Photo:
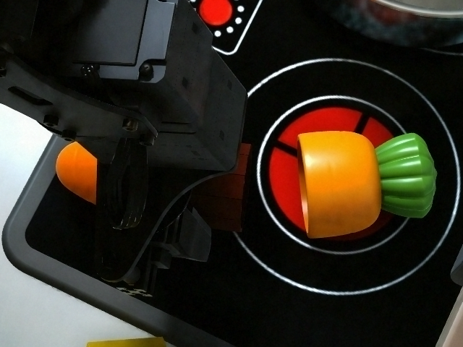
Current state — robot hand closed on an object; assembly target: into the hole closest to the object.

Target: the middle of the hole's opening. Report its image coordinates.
[303, 186]
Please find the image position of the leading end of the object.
[246, 188]
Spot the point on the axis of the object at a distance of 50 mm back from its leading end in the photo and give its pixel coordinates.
[107, 170]
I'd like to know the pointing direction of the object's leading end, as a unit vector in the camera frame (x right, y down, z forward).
[0.99, 0.13, -0.07]
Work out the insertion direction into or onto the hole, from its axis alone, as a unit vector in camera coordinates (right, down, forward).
[0.99, -0.10, 0.01]
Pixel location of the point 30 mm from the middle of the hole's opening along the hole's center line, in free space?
[218, 195]
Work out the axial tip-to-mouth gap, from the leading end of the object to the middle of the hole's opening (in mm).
20.0 mm
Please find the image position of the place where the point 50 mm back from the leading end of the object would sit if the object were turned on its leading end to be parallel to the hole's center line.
[105, 202]
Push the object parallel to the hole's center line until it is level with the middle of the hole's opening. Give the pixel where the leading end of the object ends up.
[303, 182]
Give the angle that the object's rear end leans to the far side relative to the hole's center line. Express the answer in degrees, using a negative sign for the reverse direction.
4
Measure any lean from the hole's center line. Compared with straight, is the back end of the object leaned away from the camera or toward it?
Away from the camera
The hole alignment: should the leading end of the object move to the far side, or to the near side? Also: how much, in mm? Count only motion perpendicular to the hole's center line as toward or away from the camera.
Can't tell exactly from this view: somewhere between 18.0 mm to the near side and 9.0 mm to the far side. A closer look or another angle would help.
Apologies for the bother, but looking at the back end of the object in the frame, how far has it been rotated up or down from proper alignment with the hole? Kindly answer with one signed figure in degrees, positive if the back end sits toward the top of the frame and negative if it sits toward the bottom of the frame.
+13°
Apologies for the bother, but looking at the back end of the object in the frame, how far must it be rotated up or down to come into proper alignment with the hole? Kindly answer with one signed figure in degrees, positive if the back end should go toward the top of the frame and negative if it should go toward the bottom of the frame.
-13°
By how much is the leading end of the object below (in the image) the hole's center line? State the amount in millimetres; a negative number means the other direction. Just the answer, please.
-1.4
